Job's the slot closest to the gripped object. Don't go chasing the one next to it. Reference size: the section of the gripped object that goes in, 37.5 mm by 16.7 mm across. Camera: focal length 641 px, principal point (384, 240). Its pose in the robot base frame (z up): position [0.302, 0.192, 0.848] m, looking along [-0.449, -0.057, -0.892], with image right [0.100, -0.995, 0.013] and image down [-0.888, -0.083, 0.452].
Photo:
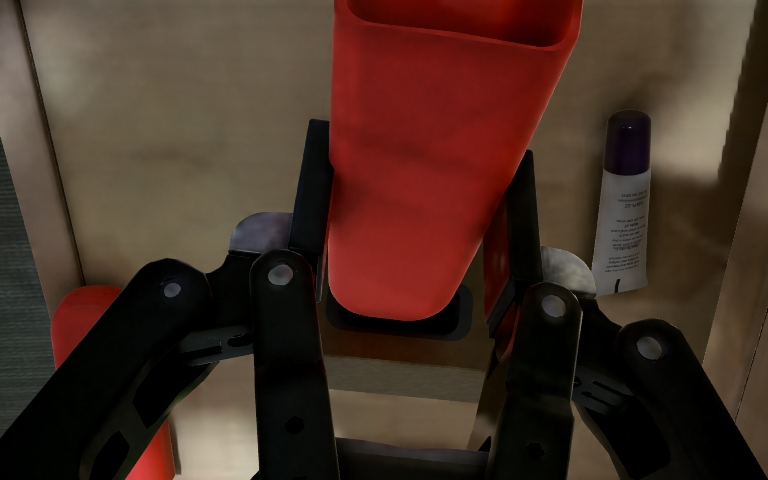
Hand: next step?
Shift the gripped object 4.7 mm right and 2.2 mm away from the camera. Then push it straight in.
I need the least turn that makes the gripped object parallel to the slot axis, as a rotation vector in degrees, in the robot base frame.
[0, 0, 0]
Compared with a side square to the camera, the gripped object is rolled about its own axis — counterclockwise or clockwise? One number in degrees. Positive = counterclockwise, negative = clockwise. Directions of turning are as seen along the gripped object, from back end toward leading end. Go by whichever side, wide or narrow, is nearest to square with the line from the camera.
7.5
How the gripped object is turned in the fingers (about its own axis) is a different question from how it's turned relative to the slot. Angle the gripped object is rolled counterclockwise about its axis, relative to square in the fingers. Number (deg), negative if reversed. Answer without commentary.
-0.4
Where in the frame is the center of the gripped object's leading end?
(386, 300)
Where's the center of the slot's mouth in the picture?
(400, 305)
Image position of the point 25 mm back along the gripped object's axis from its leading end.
(397, 256)
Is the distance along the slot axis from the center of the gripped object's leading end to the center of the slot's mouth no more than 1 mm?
no
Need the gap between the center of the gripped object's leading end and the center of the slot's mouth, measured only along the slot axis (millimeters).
4.7 mm
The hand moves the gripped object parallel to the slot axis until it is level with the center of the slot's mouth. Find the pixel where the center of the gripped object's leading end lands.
(384, 307)
